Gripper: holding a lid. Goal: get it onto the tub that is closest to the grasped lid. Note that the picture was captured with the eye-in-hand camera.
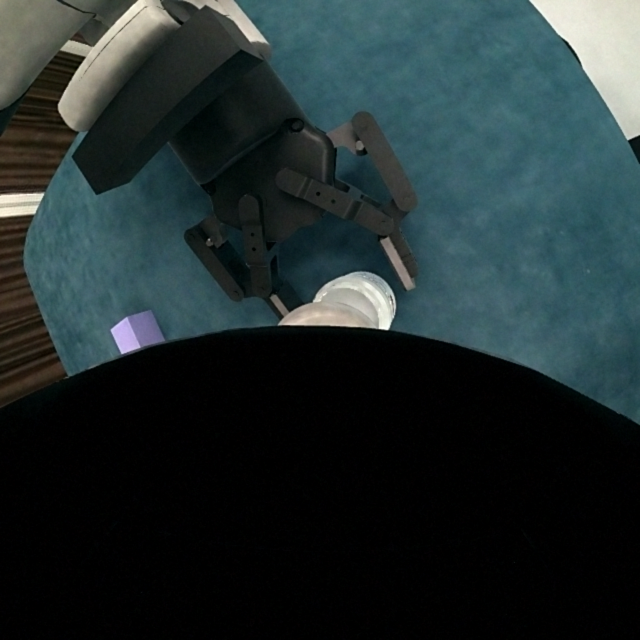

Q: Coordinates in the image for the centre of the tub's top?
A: (344, 322)
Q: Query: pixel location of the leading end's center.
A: (326, 357)
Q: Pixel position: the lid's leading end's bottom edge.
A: (325, 406)
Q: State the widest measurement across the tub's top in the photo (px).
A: 76
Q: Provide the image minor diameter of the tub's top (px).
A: 69
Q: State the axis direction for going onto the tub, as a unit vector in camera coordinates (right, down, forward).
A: [0.34, -0.25, 0.91]
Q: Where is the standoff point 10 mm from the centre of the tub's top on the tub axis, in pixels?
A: (339, 326)
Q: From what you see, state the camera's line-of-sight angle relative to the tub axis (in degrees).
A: 22
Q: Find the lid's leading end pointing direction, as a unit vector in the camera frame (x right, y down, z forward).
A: [0.02, -0.32, 0.95]
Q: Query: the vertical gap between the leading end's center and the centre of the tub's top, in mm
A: 39.7
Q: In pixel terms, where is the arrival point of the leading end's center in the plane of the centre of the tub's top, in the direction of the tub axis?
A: (348, 333)
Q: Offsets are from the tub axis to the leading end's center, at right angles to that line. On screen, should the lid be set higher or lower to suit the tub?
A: higher
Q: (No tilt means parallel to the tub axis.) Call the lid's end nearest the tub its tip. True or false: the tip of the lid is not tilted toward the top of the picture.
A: False
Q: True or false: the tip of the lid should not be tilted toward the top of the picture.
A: True
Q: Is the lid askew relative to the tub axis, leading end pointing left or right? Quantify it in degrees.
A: 19° left
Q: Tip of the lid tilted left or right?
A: Left
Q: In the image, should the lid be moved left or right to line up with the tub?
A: Left
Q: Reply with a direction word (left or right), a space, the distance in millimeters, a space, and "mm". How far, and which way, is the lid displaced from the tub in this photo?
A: right 2.2 mm
